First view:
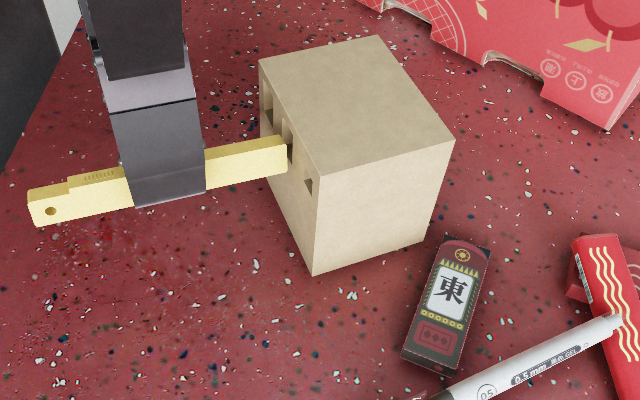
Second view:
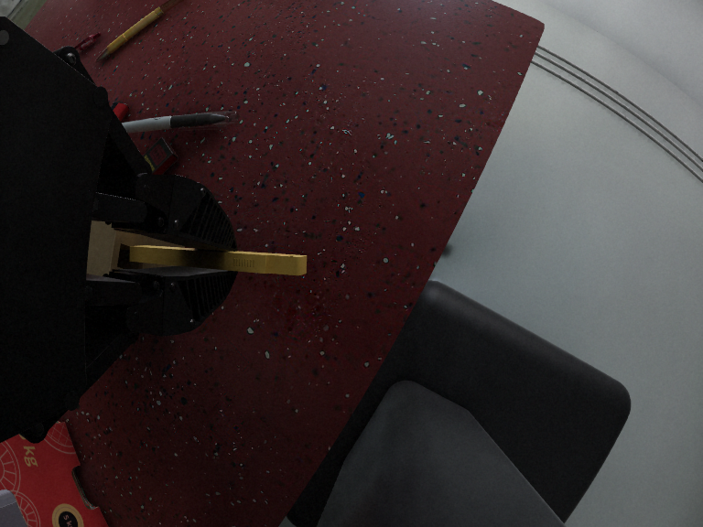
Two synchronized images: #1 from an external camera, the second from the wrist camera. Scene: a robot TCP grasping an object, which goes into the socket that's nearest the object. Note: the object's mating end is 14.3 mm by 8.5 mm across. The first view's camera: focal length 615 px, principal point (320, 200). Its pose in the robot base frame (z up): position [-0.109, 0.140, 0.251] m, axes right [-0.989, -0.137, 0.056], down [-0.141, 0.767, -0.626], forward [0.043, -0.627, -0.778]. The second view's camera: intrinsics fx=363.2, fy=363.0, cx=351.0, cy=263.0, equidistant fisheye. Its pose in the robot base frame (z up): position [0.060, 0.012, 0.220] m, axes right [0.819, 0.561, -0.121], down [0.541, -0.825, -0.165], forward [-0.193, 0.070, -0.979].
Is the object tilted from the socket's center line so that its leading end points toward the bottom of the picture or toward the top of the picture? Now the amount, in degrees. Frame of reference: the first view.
2° down
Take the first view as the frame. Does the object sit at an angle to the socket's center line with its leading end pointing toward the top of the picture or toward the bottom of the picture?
down
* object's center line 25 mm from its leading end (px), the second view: (169, 255)
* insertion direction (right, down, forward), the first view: [0.92, -0.26, 0.28]
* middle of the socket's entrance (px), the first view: (287, 140)
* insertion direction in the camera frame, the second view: [-0.99, -0.05, 0.13]
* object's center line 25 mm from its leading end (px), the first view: (227, 164)
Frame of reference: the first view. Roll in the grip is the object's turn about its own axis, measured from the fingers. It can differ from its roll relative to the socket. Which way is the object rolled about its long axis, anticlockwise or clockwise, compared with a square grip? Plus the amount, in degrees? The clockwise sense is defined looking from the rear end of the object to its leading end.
6° anticlockwise
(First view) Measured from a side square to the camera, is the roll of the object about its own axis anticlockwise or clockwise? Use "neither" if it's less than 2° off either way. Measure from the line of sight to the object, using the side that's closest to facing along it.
clockwise
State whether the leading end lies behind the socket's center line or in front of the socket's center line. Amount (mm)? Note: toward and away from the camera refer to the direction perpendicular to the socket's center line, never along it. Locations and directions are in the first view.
0.2 mm in front
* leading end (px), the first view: (283, 153)
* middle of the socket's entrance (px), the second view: (129, 258)
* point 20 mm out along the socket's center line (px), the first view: (242, 151)
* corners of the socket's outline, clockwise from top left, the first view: (282, 114), (292, 135), (292, 165), (281, 145)
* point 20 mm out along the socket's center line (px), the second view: (155, 260)
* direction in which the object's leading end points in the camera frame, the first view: [0.93, -0.22, 0.30]
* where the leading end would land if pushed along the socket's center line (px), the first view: (290, 151)
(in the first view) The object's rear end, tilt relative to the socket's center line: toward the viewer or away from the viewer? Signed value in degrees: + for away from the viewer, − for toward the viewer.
-1
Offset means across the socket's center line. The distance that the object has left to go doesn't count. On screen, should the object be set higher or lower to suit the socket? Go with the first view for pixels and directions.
higher
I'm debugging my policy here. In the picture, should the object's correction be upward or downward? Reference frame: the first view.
Upward
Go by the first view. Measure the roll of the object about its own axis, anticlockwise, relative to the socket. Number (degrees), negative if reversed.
14
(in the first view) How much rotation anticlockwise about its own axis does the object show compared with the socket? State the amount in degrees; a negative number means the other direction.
14
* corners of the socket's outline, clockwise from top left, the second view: (120, 243), (141, 250), (138, 272), (117, 267)
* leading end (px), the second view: (137, 253)
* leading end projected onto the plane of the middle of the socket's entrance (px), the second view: (133, 252)
